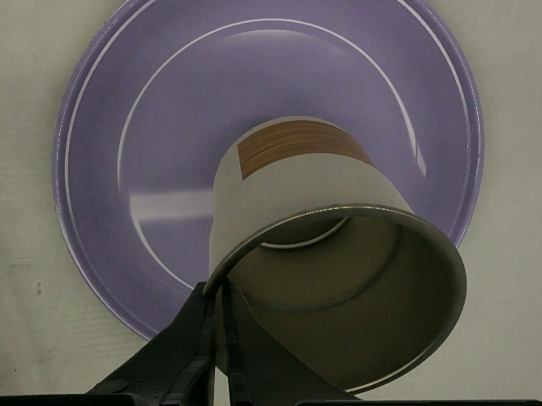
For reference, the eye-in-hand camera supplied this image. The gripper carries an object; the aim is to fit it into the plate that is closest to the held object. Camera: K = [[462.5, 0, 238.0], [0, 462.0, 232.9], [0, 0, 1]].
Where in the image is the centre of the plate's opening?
(278, 191)

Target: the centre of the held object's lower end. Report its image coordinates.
(289, 187)

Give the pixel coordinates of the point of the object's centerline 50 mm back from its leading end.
(312, 259)

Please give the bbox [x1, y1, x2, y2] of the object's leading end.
[214, 114, 364, 248]

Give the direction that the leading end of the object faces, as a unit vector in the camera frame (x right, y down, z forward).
[-0.07, -0.57, 0.82]

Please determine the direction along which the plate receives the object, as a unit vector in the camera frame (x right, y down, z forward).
[-0.13, -0.35, 0.93]

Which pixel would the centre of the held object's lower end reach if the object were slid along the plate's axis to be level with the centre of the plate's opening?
(285, 182)

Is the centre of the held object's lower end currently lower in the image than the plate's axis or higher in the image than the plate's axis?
Higher

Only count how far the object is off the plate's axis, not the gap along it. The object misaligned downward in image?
No

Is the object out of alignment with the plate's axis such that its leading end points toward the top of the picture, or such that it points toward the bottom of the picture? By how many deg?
Up, 15 degrees

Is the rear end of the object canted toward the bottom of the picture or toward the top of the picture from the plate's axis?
Down

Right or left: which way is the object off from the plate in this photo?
It's off to the right.

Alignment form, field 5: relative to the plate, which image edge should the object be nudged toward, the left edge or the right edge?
Left edge
